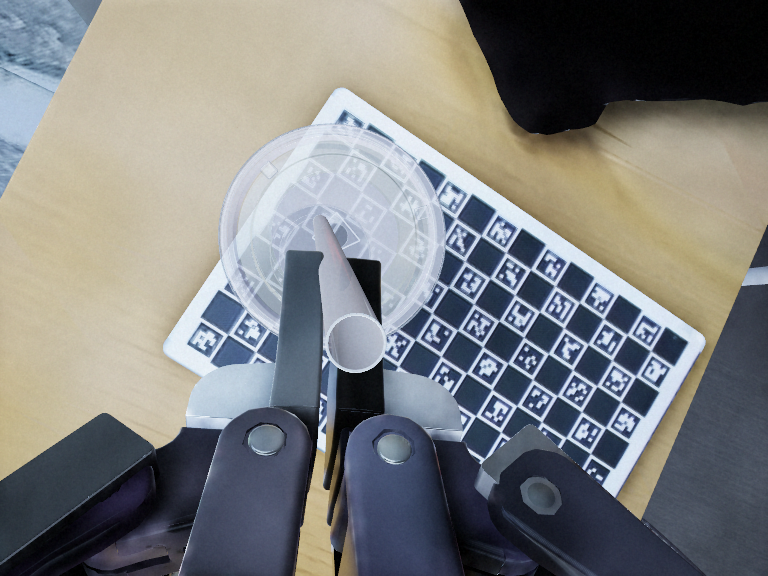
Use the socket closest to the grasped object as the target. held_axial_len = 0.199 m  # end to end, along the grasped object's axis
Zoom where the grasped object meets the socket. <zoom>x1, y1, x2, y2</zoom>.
<zoom>240, 160, 370, 290</zoom>
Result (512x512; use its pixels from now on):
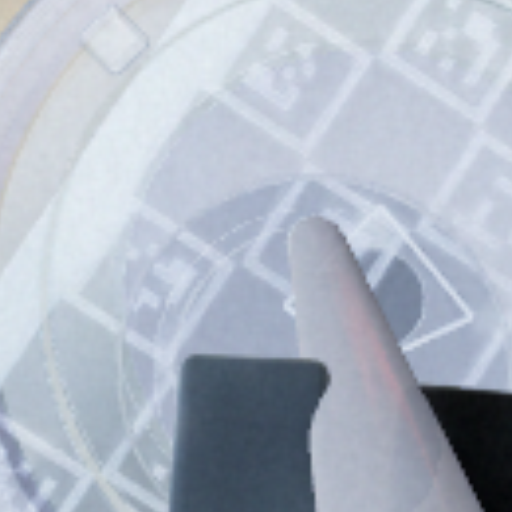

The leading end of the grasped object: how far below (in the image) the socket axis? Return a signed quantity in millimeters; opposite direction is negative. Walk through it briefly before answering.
Leading end at [316, 244], socket at [385, 290]
Gap along the axis ≈ 28.0 mm
Pushed straight in, it lands at [310, 272]
Its miss has a component of 16.6 px up in the image
Scale that way ≈ 8.9 px/mm
Offset = 16.6 / 8.9 = 1.9 mm
Answer: -1.9

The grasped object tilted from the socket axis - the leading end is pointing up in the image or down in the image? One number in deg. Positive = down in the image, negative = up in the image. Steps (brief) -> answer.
Leading end at [316, 244]
50 mm back along its center line: [327, 281]
If it were straight, that would be at [333, 176]
The difference has a component of 103.6 px down in the image
At about 12.2 px/mm, that's 103.6 / 12.2 = 8.5 mm
Its back end leans asin(8.5 / 50) = 10° that way, so its leading end points up in the image
Answer: -10

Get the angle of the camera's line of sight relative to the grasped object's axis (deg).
4 degrees
